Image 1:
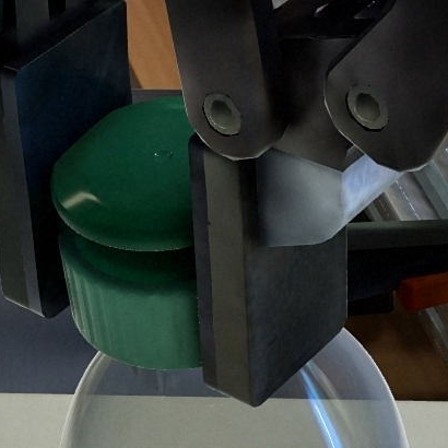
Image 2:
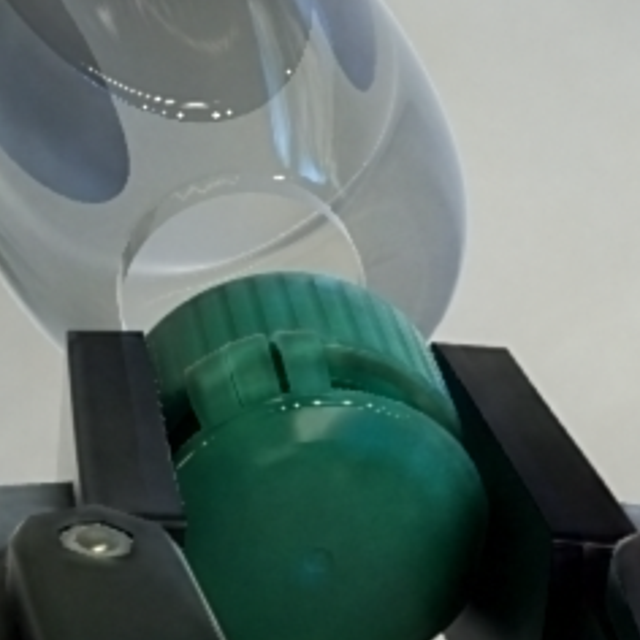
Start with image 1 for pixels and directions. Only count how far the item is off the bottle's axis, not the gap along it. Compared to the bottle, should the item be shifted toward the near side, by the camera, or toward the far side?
Toward the far side, 6 mm.
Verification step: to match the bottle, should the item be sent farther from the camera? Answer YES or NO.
YES
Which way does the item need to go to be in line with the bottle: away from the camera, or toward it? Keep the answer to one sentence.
It needs to go away from the camera.
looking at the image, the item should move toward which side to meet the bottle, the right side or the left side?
the right side
